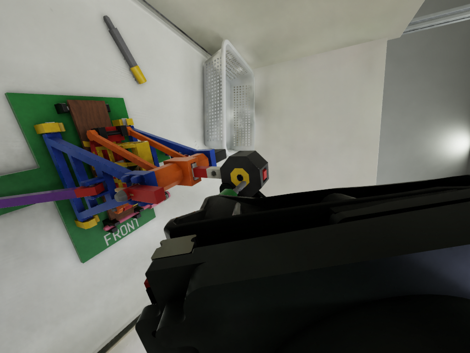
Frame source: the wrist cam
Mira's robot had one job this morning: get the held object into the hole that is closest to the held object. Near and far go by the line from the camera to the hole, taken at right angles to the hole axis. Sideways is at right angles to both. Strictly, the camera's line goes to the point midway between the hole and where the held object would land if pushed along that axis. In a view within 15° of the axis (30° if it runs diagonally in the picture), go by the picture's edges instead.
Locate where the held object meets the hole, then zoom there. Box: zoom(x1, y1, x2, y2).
zoom(190, 130, 290, 230)
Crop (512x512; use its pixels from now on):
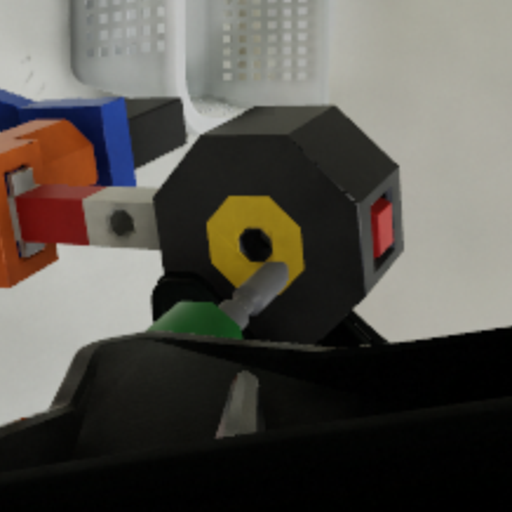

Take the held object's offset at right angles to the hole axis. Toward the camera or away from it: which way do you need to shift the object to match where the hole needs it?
Away

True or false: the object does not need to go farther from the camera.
False

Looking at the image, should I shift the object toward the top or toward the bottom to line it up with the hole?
Shift it toward the top of the image.

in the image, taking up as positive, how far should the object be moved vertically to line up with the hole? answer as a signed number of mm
+7 mm
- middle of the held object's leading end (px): (281, 267)
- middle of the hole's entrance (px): (254, 245)
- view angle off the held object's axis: 33°
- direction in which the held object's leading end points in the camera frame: [0.43, -0.35, 0.83]
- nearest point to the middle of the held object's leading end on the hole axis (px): (232, 264)
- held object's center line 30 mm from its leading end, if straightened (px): (212, 332)
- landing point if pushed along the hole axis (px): (302, 248)
